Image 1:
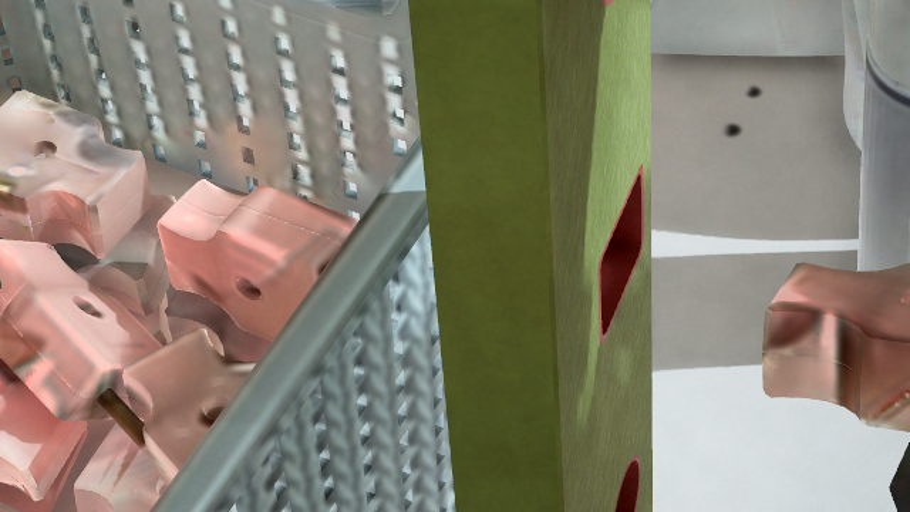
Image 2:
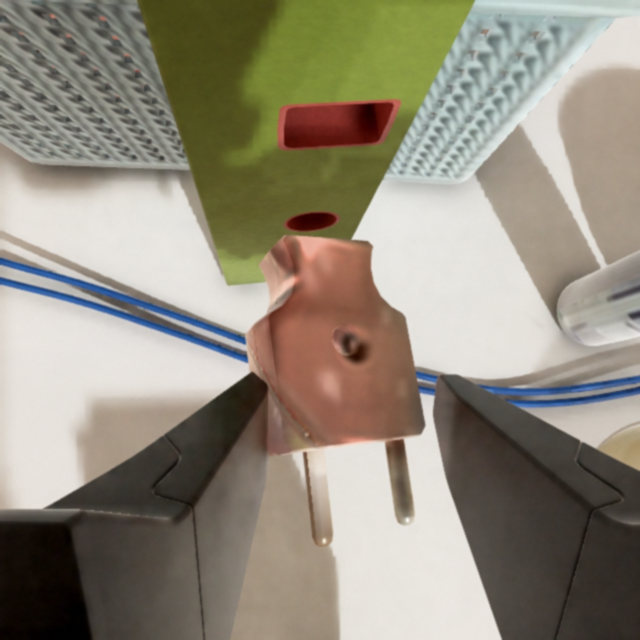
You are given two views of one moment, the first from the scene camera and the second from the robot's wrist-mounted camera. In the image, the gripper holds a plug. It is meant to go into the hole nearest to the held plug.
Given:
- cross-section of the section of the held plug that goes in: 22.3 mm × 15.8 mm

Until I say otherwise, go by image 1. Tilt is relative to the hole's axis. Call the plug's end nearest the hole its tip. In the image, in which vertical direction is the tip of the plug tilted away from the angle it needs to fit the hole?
Down
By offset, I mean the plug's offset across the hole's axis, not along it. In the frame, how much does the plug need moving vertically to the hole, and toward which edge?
6.8 mm, toward the top edge
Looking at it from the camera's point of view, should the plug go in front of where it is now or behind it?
behind
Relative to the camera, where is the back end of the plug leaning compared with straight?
Toward the camera
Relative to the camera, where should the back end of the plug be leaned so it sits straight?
Away from the camera
